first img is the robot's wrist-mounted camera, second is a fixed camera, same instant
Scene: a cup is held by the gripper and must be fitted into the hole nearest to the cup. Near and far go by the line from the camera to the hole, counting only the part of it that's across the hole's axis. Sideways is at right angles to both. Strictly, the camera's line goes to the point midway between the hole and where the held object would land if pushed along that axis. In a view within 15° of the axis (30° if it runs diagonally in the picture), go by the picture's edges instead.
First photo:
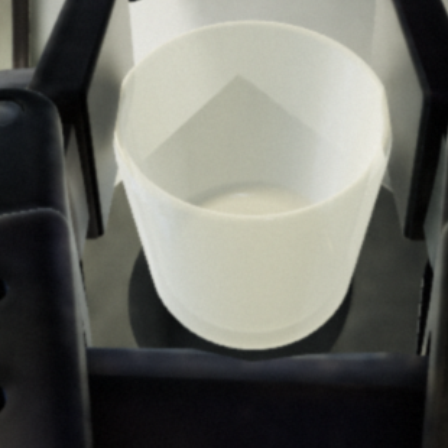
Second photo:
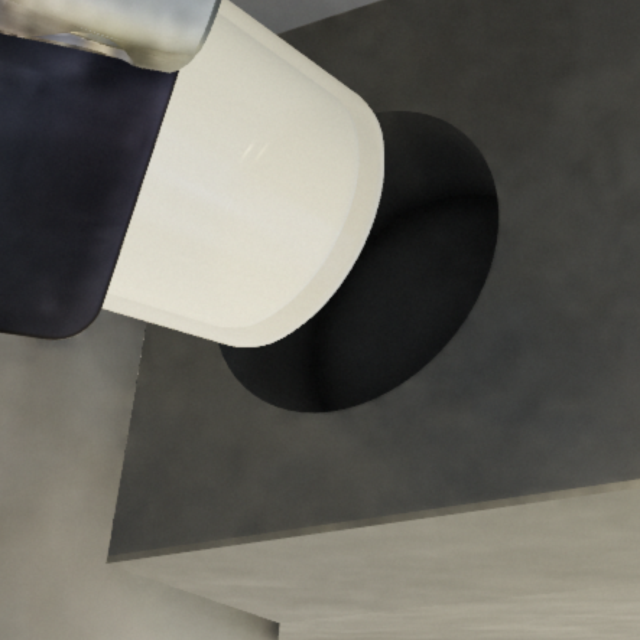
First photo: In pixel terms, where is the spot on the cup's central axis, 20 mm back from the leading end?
(250, 192)
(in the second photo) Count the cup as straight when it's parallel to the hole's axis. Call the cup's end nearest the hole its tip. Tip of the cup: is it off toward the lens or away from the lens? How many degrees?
Toward the lens, 14°
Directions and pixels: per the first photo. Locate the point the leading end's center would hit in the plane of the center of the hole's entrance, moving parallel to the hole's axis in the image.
(258, 278)
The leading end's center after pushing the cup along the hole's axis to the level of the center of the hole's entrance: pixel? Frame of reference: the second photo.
(327, 243)
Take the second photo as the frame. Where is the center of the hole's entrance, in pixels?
(349, 253)
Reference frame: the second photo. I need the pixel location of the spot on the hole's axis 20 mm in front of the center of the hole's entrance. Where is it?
(253, 176)
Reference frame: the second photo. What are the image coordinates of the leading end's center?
(301, 222)
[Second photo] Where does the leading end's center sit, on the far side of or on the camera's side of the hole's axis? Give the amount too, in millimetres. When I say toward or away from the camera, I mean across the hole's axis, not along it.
4.1 mm to the far side
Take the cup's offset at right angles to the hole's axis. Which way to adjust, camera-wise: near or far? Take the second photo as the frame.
Near.
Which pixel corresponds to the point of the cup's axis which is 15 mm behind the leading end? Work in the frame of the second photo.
(198, 171)
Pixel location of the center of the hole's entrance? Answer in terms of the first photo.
(236, 283)
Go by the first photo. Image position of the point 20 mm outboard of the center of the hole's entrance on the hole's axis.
(204, 236)
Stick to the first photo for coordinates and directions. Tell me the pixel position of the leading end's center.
(250, 265)
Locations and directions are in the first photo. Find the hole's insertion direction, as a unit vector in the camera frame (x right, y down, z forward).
[0.30, 0.55, 0.78]
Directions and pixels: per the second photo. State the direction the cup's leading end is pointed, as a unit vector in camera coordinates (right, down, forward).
[0.68, 0.40, 0.61]
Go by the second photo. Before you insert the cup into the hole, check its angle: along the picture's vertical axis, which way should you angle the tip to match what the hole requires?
Down
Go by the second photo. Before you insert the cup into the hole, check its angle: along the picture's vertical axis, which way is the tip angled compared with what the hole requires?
Up
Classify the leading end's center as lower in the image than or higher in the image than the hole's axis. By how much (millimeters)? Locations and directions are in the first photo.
0.5 mm higher
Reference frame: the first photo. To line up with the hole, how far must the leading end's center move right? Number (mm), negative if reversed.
-4.1
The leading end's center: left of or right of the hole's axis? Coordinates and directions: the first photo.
right
